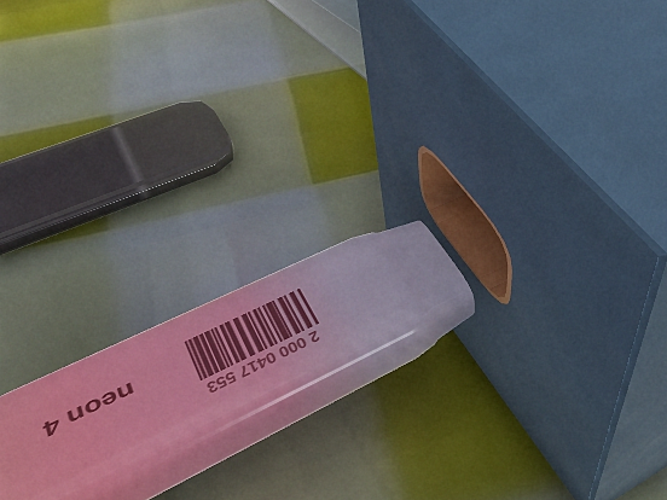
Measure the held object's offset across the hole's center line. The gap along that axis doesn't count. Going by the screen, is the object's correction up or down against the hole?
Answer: The correction is up on the screen.
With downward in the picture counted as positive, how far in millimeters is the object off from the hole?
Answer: +5.9 mm
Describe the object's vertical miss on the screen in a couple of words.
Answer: Too far down
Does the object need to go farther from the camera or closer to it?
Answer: Farther from the camera, by 1.2 mm.
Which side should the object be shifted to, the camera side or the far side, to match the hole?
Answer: The far side, 1.2 mm.
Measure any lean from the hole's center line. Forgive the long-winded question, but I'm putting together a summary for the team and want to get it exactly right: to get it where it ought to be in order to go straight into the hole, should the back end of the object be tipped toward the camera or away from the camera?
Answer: Toward
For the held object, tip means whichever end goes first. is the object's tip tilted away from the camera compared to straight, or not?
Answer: no
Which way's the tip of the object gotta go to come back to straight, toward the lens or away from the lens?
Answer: Away
